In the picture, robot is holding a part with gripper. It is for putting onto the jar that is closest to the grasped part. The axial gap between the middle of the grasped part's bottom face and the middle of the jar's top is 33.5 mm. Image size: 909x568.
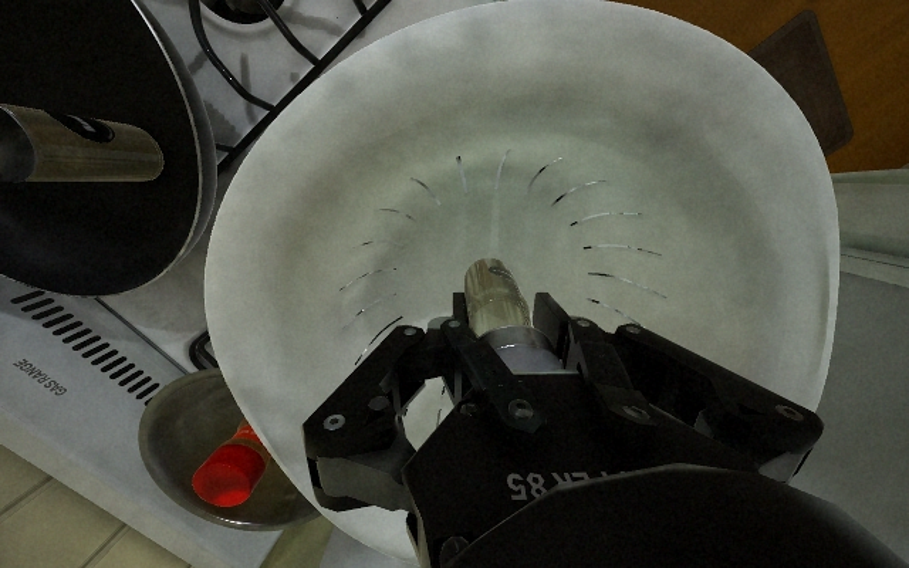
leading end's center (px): [509, 358]
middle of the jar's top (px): [499, 327]
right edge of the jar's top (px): [531, 320]
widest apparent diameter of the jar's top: 64 px
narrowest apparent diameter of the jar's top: 56 px
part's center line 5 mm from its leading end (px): [511, 366]
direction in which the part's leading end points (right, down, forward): [-0.04, -0.52, 0.86]
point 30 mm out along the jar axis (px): [506, 355]
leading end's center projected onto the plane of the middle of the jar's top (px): [501, 327]
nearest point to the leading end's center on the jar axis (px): [507, 359]
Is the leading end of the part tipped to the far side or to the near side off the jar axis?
near side
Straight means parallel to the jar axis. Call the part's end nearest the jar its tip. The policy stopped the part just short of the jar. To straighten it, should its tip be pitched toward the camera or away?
Its tip should be pitched away from the camera.
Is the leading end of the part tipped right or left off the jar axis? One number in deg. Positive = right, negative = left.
-1
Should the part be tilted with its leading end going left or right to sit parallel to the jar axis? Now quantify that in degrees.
right, 1°
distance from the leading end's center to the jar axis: 1.2 mm
